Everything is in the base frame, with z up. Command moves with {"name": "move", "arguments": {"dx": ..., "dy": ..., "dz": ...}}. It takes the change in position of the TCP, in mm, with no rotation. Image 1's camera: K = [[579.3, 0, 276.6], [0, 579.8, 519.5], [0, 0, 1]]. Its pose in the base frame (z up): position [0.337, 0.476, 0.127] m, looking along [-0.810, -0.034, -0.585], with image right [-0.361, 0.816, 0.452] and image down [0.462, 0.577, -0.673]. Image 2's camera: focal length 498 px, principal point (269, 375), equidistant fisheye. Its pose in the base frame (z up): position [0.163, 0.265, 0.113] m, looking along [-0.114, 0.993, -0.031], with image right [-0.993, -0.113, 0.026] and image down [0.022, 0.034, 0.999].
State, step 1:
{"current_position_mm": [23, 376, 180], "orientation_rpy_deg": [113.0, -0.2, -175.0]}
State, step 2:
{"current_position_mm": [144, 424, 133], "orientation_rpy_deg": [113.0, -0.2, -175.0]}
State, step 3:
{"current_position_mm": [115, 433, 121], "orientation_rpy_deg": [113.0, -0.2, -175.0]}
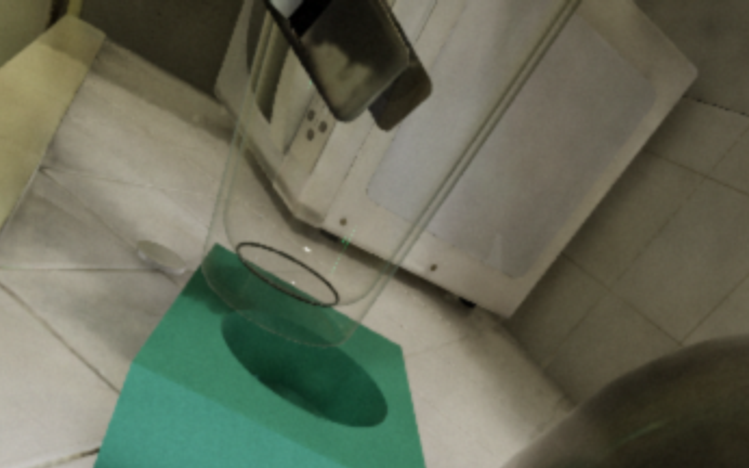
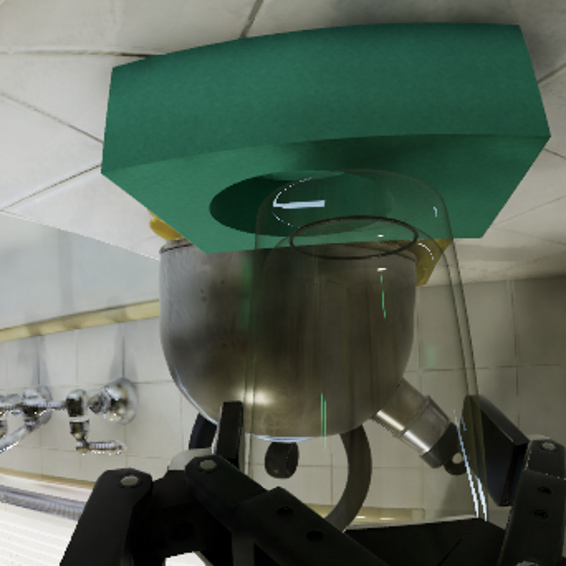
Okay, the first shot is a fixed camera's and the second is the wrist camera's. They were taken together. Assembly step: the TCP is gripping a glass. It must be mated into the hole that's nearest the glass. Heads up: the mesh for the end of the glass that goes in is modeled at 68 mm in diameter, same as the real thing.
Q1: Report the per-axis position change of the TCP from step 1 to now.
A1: [92, 57, -59]
